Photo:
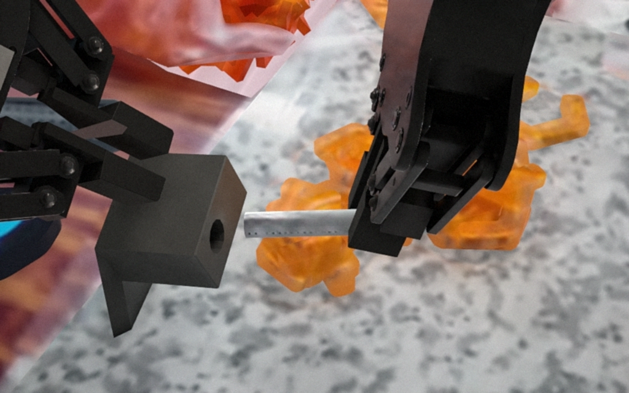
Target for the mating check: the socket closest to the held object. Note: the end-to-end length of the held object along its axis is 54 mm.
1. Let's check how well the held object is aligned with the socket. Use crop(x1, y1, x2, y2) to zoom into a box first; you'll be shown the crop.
crop(200, 120, 380, 300)
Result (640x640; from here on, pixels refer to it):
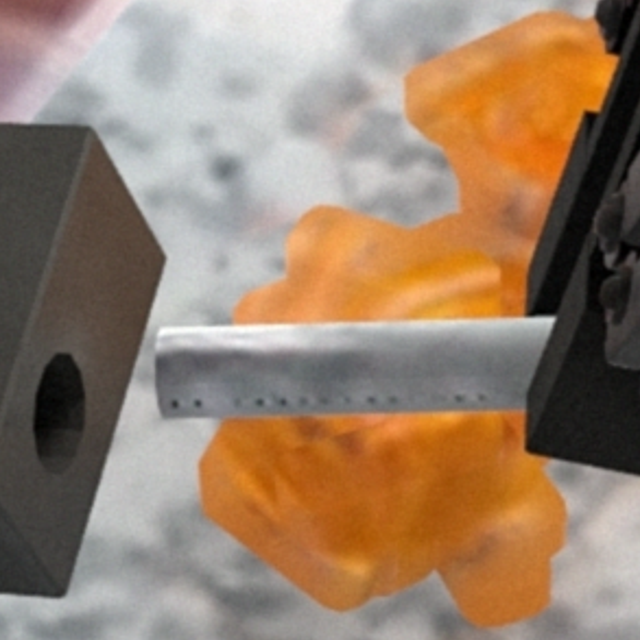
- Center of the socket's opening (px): [59, 413]
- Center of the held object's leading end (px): [163, 373]
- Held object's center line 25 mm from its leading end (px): [457, 366]
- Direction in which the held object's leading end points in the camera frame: [-0.99, 0.03, 0.12]
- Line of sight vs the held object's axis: 79 deg
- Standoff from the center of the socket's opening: 5.3 mm
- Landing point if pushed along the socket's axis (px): [106, 370]
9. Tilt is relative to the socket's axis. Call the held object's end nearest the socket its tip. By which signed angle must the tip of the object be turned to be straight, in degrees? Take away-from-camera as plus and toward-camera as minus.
+12°
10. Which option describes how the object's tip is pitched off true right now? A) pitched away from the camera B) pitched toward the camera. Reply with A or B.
B
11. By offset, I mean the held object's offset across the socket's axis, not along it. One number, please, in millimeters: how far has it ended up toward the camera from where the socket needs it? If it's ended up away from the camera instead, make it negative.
-8.9 mm
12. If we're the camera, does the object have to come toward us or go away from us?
toward us
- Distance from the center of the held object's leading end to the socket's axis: 9.7 mm
